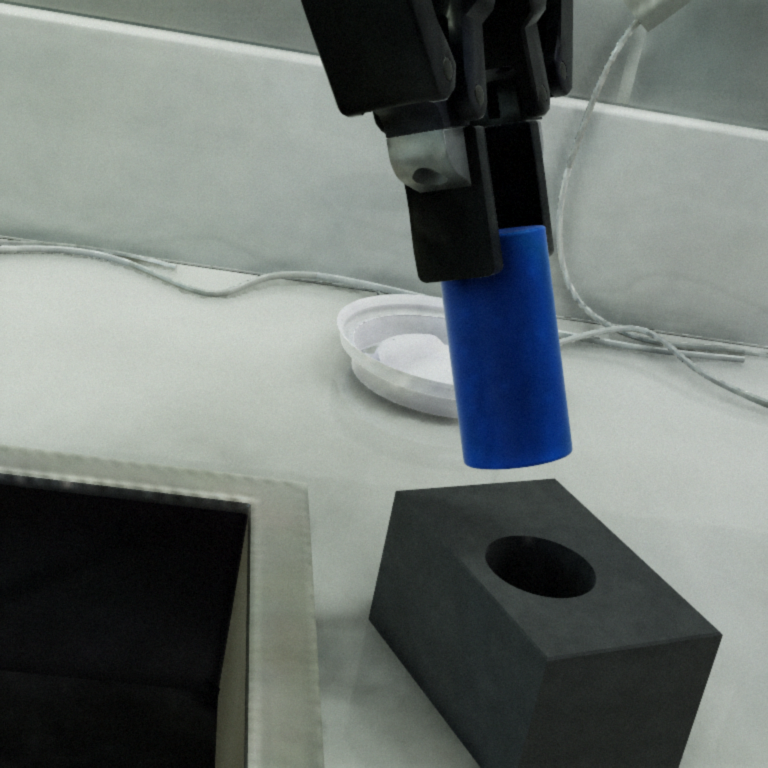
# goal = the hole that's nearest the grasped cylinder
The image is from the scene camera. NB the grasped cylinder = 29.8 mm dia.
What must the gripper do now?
Swing the grasped cylinder's back end 21° right and 13° closer to the camera, pivoting on its bottom. Move the grasped cylinder 13 mm right and 12 mm closer to the camera. Then slide it straight in.
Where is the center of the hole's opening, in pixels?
(540, 565)
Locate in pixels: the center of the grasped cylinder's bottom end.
(518, 457)
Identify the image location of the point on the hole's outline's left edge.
(485, 550)
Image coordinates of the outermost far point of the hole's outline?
(546, 539)
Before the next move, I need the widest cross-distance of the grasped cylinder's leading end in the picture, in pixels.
110 px
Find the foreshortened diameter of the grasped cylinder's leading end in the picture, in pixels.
22 px
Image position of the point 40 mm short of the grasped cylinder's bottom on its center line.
(500, 310)
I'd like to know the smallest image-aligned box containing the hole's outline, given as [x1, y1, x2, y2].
[484, 535, 595, 598]
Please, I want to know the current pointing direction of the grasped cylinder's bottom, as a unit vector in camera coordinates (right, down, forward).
[0.13, 0.98, 0.14]
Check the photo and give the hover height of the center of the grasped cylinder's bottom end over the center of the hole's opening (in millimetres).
24 mm
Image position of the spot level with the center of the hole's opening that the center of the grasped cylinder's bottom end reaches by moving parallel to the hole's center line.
(499, 532)
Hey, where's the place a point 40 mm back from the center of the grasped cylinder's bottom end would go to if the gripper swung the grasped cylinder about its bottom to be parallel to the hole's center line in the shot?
(552, 321)
